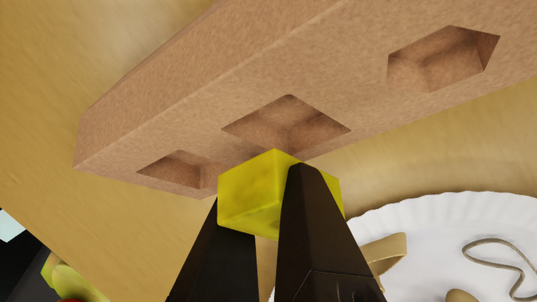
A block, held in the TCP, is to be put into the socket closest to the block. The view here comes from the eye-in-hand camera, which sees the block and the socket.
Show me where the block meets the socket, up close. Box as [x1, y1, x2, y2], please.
[150, 20, 400, 270]
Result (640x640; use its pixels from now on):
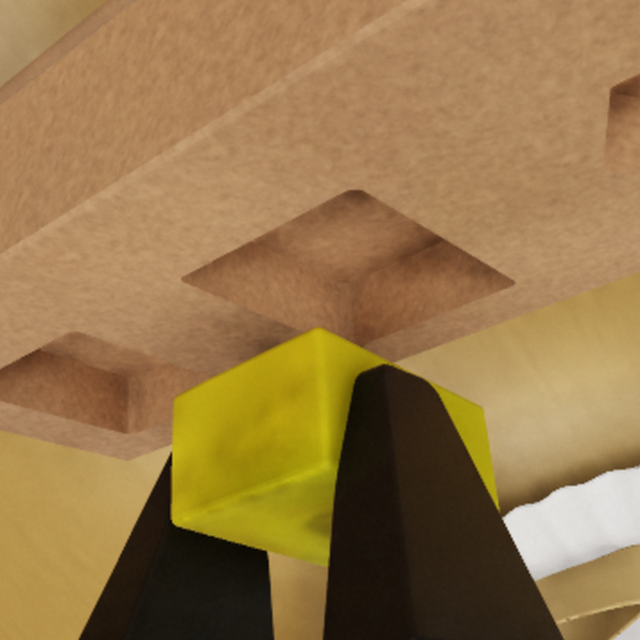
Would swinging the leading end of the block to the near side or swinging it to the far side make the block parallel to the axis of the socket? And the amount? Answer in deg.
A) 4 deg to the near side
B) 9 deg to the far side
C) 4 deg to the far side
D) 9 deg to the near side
A
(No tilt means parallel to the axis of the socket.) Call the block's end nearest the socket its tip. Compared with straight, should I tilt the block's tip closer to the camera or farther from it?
Closer to the camera.
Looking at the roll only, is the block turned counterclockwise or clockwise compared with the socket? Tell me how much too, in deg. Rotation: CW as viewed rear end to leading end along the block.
3 deg counterclockwise
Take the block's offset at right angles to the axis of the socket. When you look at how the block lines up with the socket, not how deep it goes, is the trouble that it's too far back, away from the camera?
Yes
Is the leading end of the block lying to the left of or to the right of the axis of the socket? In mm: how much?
4 mm left
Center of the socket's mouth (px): (351, 281)
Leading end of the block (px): (330, 399)
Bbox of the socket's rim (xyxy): [174, 186, 521, 350]
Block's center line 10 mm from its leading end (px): (330, 471)
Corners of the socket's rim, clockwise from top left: (174, 279), (355, 186), (521, 283), (348, 350)
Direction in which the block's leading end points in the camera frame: [0.01, -0.88, 0.48]
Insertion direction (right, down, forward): [-0.05, -0.91, 0.41]
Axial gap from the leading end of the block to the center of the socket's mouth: 12 mm
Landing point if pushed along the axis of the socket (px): (324, 317)
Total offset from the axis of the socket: 11 mm
